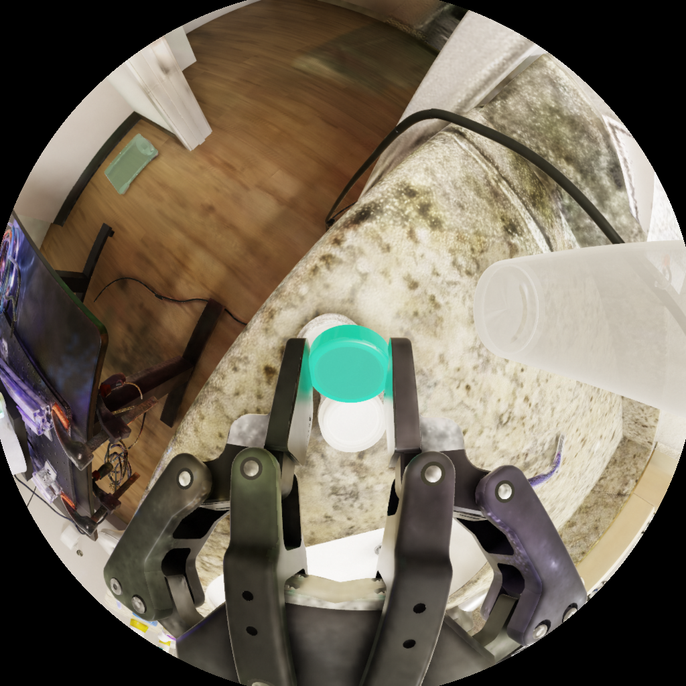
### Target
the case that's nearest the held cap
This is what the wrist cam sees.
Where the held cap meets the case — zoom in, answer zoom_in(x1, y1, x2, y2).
zoom_in(250, 280, 420, 450)
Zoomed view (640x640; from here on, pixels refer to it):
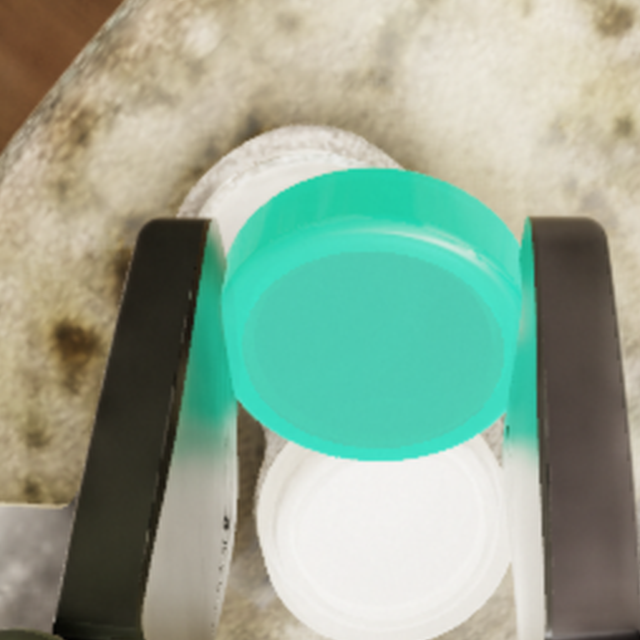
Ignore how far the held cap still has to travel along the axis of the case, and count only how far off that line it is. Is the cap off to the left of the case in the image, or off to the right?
It's off to the right.
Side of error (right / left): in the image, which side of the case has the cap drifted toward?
Right
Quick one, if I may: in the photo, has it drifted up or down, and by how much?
Down, 0.7 mm
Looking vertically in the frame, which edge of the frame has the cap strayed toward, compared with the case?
The bottom edge
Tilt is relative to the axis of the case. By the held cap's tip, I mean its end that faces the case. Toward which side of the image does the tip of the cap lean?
Right
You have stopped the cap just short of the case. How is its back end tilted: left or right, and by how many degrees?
Left, 10.6°
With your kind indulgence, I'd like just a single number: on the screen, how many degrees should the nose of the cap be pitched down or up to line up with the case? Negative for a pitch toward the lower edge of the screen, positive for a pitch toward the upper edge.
-25.7°
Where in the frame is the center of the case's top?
(310, 277)
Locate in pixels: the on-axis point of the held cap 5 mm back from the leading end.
(374, 333)
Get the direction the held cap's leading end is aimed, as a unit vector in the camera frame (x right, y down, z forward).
[0.06, -0.56, 0.83]
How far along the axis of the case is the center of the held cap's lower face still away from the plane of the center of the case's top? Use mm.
Unclear from nearly end-on: roughly 4 to 15 mm. A side view would settle it.
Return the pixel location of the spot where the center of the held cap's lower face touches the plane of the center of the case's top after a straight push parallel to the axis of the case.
(361, 282)
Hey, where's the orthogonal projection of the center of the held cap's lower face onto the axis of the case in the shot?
(320, 296)
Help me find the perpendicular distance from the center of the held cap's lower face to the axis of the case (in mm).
5.7 mm
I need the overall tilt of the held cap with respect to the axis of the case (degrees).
28.1 degrees
